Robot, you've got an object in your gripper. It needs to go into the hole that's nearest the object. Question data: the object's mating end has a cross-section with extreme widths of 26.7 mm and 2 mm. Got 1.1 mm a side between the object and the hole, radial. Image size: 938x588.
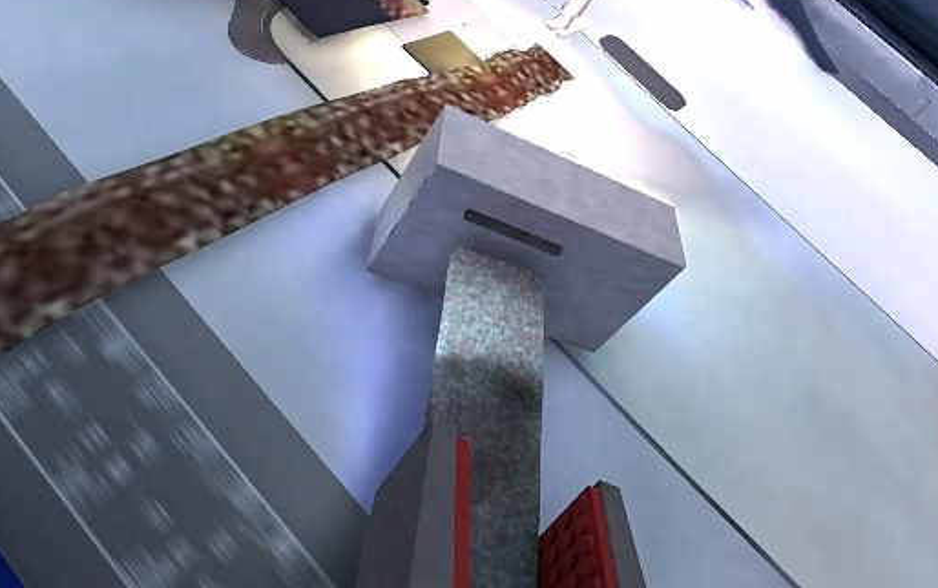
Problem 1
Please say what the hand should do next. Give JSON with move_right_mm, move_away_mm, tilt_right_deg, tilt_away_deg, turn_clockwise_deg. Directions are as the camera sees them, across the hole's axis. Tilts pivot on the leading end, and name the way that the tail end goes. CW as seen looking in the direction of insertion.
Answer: {"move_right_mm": 3.6, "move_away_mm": -5.5, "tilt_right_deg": 2, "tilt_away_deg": -2, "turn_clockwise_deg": 4}
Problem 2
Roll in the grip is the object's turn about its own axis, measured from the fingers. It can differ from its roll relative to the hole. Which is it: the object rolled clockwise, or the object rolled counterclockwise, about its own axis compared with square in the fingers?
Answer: counterclockwise
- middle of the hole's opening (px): (514,233)
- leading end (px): (499,260)
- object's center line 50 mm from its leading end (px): (481,450)
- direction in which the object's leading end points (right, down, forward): [0.05, -0.67, 0.74]
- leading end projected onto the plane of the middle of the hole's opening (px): (499,247)
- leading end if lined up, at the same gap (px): (513,246)
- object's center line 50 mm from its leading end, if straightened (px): (490,446)
